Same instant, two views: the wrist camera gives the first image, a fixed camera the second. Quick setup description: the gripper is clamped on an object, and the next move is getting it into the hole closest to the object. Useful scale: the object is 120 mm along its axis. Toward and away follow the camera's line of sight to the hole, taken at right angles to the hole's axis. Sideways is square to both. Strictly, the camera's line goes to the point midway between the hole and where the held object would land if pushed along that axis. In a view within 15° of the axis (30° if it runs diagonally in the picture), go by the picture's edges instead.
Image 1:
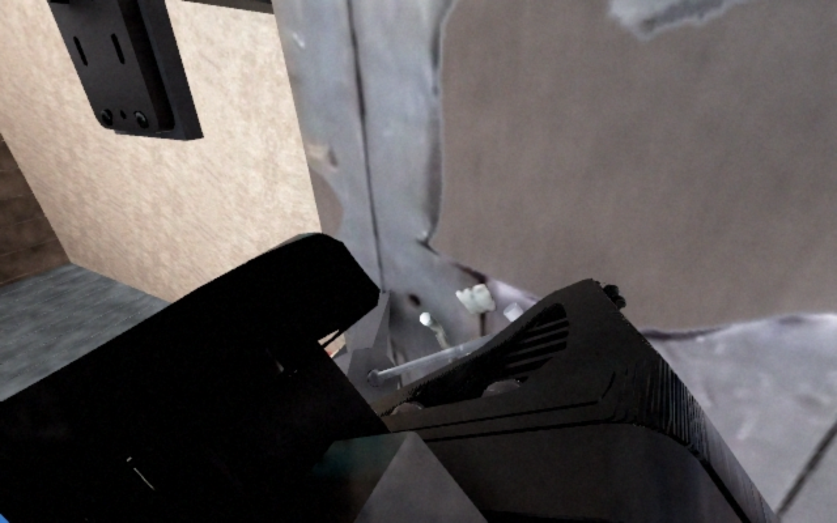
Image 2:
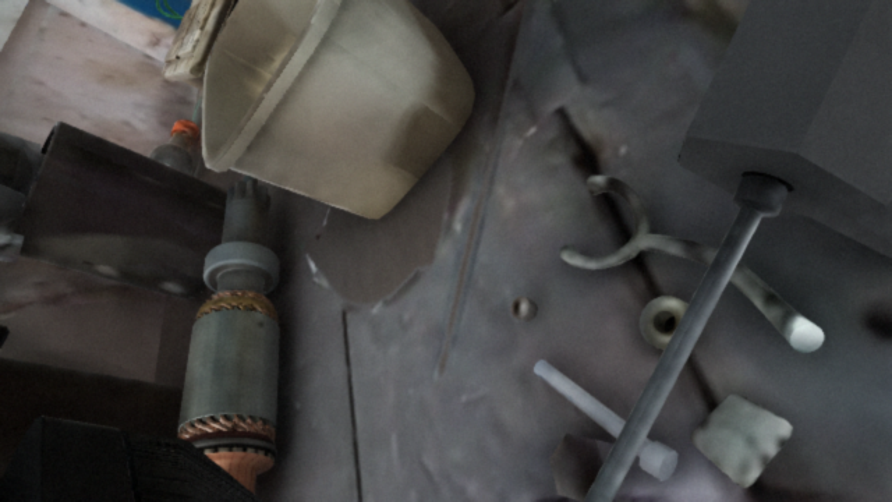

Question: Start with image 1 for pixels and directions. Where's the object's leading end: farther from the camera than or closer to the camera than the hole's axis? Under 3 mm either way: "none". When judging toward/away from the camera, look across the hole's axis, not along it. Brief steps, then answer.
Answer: Image 1: leading end at (374, 378), hole at (374, 378)
Image 2: leading end at (764, 184), hole at (767, 181)
Let g be the gap along the axis, d the offset away from image 1's camera, and s the offset downward in image 1
s ≈ 0.1 mm
In image 1 it looks 0.0 mm out along the axis: 0.62 g + 0.79 d = 0.0
In image 2 it looks 0.6 mm out along the axis: 0.96 g + 0.29 d = 0.6
Solving: g = 0.8 mm, d = -0.6 mm
=> none
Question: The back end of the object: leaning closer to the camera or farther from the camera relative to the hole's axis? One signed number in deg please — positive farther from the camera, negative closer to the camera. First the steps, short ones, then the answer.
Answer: If it were straight, the object would be seen about 38° from end-on
It's seen about 33° from end-on
Its back end leans 38 - 33 = 5° closer to the camera, so its leading end points farther from the camera
=> -5
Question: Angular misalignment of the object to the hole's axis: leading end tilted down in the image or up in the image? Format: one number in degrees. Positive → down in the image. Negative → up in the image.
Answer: -1
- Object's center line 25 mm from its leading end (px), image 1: (403, 368)
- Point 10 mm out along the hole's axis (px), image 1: (386, 373)
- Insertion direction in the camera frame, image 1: [-0.67, 0.43, 0.61]
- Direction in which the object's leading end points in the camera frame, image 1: [-0.61, 0.40, 0.69]
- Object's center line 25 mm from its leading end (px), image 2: (698, 313)
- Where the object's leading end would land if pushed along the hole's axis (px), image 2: (766, 180)
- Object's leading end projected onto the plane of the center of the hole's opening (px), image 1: (373, 379)
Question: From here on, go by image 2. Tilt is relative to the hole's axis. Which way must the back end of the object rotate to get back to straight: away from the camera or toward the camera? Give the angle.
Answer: Away from the camera, 6°
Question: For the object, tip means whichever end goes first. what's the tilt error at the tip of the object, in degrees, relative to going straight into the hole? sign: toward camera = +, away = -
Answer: -6°
